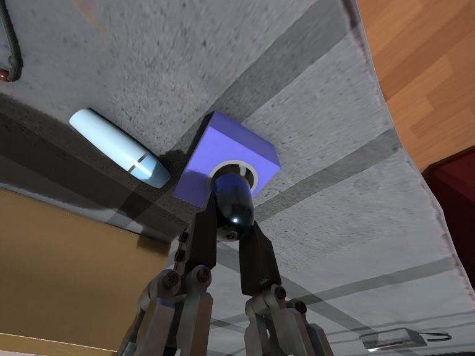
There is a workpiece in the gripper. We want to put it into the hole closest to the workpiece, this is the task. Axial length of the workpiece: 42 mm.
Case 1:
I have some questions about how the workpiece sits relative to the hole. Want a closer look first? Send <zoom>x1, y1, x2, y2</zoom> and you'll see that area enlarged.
<zoom>170, 140, 270, 240</zoom>
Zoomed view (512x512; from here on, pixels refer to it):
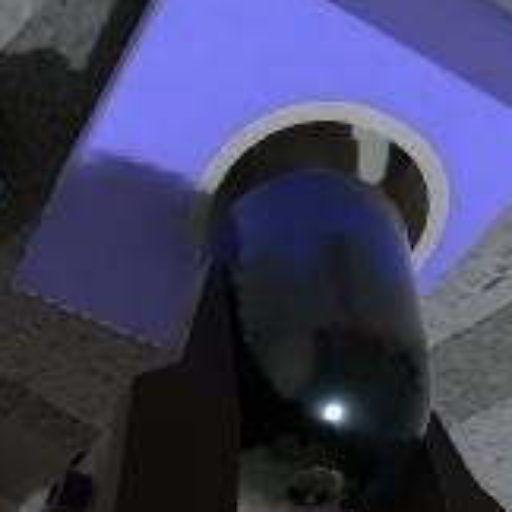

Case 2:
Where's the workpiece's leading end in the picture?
(301, 260)

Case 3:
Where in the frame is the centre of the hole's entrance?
(316, 222)

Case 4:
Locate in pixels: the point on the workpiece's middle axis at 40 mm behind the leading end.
(314, 476)

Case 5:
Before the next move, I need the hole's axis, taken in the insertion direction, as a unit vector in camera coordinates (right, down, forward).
[0.02, -0.60, 0.80]

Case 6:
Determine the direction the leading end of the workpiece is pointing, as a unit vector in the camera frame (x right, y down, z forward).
[-0.08, -0.61, 0.79]

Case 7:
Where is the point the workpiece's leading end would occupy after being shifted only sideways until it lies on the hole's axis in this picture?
(313, 253)

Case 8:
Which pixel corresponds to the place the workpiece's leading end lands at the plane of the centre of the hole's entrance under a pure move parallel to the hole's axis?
(304, 229)

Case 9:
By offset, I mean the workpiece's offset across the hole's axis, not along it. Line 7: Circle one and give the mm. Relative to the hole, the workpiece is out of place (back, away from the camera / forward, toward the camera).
Back, away from the camera, 1.8 mm

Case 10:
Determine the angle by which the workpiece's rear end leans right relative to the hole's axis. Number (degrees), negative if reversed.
6
